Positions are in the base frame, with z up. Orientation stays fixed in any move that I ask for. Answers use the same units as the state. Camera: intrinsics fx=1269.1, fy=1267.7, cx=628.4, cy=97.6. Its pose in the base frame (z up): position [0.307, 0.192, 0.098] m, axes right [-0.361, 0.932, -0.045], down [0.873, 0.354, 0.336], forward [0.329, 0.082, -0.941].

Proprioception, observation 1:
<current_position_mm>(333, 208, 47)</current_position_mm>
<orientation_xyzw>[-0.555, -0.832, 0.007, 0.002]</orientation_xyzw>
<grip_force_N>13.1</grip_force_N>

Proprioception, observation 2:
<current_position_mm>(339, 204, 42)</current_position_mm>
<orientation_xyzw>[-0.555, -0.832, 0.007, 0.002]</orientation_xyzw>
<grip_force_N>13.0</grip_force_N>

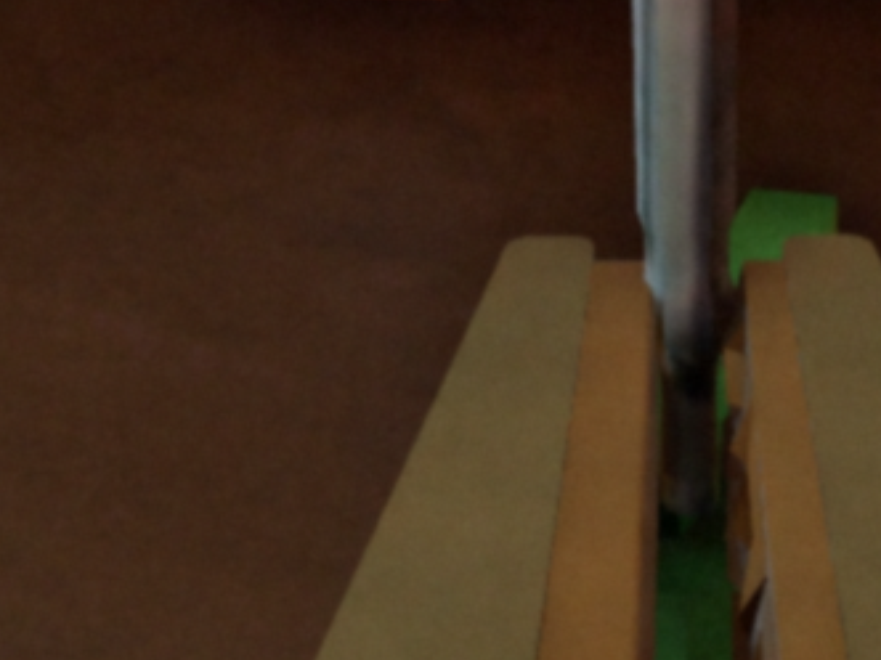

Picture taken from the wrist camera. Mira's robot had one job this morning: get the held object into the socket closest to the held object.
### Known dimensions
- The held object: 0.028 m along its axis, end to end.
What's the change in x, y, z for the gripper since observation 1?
(6, -4, -5)
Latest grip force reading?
13.0 N
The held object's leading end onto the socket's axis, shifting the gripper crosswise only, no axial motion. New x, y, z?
(340, 202, 39)
